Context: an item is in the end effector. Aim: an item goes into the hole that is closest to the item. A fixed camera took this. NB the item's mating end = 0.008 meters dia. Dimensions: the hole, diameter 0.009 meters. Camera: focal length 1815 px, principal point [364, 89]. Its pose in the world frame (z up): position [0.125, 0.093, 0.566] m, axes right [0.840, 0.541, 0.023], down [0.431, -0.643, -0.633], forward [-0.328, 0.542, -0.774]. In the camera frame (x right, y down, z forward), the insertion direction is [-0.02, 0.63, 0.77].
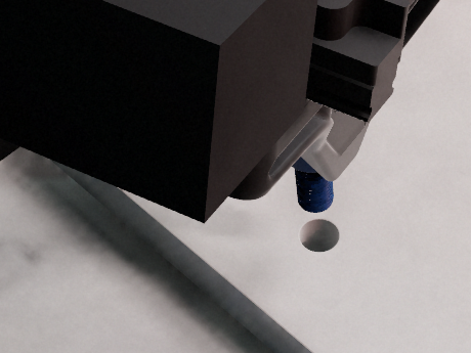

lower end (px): [315, 199]
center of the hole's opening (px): [319, 235]
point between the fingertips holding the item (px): [313, 157]
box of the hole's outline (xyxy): [299, 219, 338, 251]
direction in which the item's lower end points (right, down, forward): [0.02, 0.58, 0.81]
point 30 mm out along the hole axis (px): [319, 156]
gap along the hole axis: 16.5 mm
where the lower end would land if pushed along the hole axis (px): [315, 241]
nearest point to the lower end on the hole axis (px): [319, 193]

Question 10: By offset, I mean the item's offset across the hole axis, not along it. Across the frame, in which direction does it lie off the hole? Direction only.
left

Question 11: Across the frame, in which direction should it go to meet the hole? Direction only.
right

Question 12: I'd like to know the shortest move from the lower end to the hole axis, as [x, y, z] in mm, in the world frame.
[-0.2, 1.8, 0.0]

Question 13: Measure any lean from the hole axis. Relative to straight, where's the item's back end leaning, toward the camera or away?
It's leaning toward the camera.

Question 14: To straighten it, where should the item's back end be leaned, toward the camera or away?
It should be leaned away from the camera.

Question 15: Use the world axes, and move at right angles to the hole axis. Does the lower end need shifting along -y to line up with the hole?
no

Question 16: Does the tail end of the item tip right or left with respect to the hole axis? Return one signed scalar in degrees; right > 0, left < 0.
-3

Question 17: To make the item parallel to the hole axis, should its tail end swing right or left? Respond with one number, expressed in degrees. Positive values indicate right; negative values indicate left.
+3

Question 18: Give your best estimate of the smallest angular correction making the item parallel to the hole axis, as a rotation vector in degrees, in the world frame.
[-4, 0, 0]

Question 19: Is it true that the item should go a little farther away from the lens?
Yes

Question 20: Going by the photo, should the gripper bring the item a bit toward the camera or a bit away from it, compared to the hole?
A bit away from the camera, 1.6 mm.
